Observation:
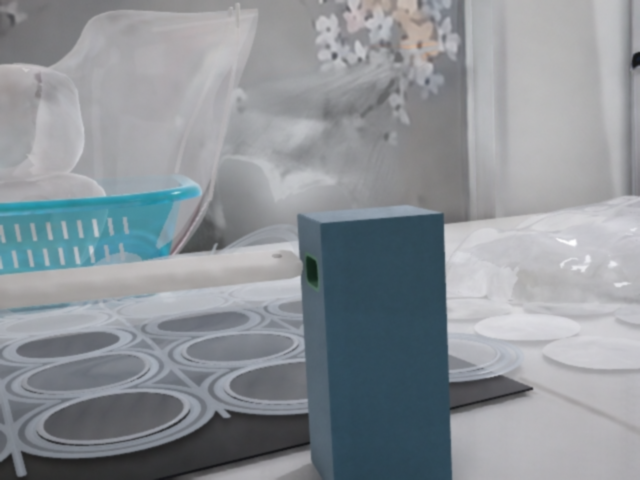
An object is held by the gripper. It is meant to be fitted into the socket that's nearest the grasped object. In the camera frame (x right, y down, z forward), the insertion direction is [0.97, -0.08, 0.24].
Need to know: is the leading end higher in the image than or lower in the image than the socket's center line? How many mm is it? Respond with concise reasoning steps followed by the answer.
Leading end at [298, 262], socket at [311, 271]
Gap along the axis ≈ 3.5 mm
Pushed straight in, it lands at [309, 261]
Its miss has a component of 10.1 px toward the top of the picture
Scale that way ≈ 3.35 px/mm
Offset = 10.1 / 3.35 = 3.0 mm
Answer: 3.0 mm higher
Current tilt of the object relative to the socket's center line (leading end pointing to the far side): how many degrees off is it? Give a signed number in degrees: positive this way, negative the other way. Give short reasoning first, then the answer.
If it were straight, the object would be seen about 78° from end-on
It's seen about 70° from end-on
Its rear end leans 78 - 70 = 8° to the near side, so its leading end points to the far side
Answer: +8
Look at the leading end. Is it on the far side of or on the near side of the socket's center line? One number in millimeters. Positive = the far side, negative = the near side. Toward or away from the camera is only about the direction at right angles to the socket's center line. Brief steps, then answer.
Leading end at [298, 262], socket at [311, 271]
Gap along the axis ≈ 3.5 mm
Pushed straight in, it lands at [309, 261]
Its miss has a component of 1.1 px to the far side
Scale that way ≈ 0.74 px/mm
Offset = 1.1 / 0.74 = 1.5 mm
Answer: +1.5
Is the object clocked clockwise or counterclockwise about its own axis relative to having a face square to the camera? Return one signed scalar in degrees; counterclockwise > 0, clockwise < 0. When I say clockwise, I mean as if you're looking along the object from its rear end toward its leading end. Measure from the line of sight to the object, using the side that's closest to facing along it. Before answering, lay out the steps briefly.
Across its leading end, its midline runs from [298, 270] to [299, 255]
Square to the camera, that would run from [299, 270] to [297, 254]
So it's rolled about 25° clockwise
Answer: -25
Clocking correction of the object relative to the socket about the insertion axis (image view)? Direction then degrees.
CCW 15 deg
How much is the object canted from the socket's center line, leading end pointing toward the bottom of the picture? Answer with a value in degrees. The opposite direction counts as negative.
0
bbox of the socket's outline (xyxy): [306, 255, 318, 288]
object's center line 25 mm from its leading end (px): [217, 270]
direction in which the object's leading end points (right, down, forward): [0.92, -0.08, 0.38]
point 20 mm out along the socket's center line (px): [245, 277]
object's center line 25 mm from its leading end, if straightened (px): [214, 270]
